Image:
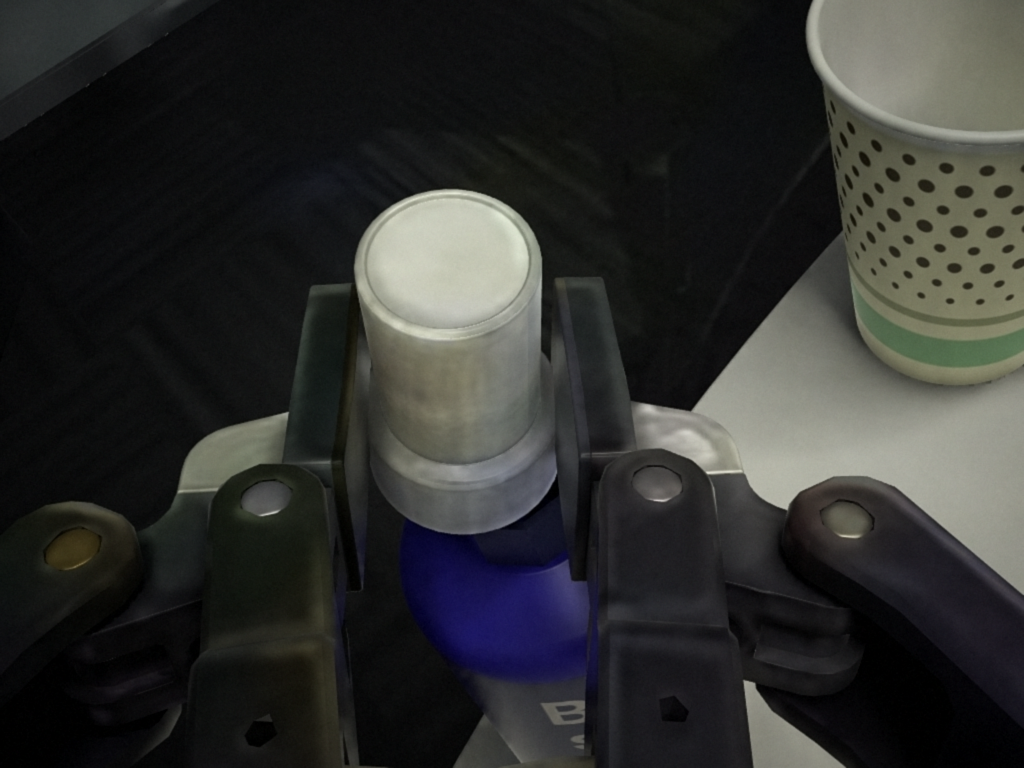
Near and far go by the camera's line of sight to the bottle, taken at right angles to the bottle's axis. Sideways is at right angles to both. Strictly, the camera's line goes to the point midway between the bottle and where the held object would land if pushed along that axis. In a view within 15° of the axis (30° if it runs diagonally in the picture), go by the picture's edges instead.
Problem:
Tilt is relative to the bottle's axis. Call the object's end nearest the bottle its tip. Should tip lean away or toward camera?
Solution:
toward
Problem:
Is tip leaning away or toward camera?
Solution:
away
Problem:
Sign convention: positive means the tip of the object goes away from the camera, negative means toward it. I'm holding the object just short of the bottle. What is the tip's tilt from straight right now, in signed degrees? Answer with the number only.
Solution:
12
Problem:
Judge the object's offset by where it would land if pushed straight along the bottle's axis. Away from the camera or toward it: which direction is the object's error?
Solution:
Away from the camera.
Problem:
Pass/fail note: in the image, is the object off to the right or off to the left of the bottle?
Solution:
Off to the left
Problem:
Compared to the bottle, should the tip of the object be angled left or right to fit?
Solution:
Right.
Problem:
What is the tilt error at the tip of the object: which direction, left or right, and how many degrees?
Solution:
Left, 10°
